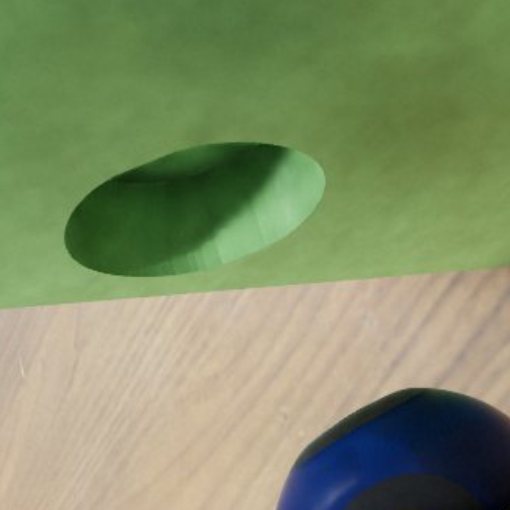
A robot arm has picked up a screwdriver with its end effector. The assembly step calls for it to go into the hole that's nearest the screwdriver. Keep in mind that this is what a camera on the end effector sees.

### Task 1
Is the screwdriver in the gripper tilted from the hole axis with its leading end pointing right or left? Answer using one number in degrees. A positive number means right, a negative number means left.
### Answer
-11
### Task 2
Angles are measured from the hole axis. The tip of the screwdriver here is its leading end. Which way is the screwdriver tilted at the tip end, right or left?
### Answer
Left
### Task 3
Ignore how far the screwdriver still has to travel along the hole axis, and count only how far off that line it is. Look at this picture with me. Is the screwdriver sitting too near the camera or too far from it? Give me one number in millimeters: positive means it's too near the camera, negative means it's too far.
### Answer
+5 mm
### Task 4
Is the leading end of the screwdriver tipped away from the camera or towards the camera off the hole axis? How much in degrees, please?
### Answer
9° towards
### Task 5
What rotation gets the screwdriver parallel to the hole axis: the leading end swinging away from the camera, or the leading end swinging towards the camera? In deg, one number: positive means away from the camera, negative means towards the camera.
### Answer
9
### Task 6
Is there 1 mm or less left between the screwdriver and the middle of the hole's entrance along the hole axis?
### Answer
no
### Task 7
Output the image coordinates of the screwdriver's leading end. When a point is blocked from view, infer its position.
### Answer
(350, 413)
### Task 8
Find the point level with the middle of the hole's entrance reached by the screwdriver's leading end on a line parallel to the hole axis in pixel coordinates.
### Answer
(270, 177)
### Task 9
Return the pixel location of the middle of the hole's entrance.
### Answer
(202, 217)
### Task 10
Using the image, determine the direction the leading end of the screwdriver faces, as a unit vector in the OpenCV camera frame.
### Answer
[-0.51, -0.84, 0.18]
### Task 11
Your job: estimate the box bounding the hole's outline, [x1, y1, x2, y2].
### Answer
[64, 142, 324, 277]
